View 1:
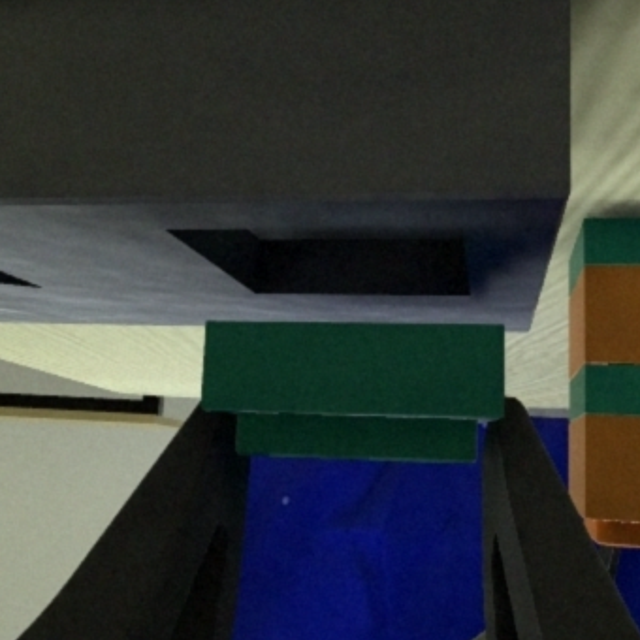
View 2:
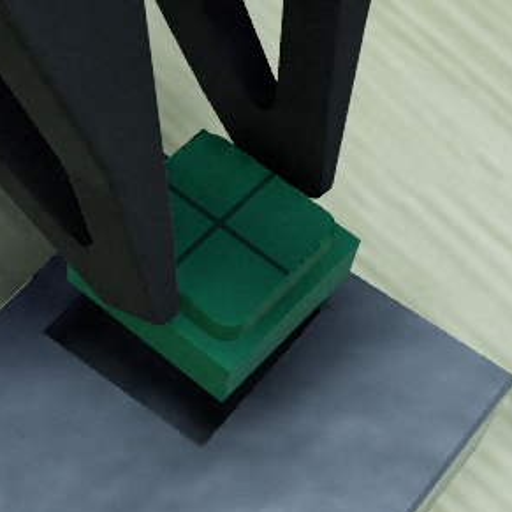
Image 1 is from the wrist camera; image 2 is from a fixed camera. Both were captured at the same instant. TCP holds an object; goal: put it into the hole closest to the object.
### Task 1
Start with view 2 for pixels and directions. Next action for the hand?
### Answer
Roll the object 3 degrees anticlockwise, as seen from its tail end. Shift the object 3.3 mm to the left and 2.9 mm nearer to the camera. Then slide it straight in.
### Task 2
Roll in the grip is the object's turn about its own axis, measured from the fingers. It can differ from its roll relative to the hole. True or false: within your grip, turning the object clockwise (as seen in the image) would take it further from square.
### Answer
False
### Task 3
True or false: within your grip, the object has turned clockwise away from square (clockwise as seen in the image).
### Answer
False
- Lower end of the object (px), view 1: [368, 341]
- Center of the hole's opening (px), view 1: [338, 267]
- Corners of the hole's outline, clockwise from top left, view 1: [164, 229], [461, 227], [470, 296], [255, 293]
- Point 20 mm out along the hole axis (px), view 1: [329, 425]
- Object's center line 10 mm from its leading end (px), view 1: [366, 421]
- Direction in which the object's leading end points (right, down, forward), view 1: [0.03, -0.99, 0.15]
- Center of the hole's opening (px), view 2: [182, 321]
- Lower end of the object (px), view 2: [208, 277]
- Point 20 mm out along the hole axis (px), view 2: [190, 249]
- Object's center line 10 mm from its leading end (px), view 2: [215, 240]
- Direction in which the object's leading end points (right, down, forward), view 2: [-0.03, 0.50, 0.86]
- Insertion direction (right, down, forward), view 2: [0.00, 0.51, 0.86]
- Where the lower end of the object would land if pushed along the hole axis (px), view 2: [204, 308]
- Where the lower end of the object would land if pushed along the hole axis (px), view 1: [371, 269]
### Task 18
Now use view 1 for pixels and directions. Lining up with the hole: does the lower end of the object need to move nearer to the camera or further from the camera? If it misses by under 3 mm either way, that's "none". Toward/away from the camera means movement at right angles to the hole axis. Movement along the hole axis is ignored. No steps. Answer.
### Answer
none
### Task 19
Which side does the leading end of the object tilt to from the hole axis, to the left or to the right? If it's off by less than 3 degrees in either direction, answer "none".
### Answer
none
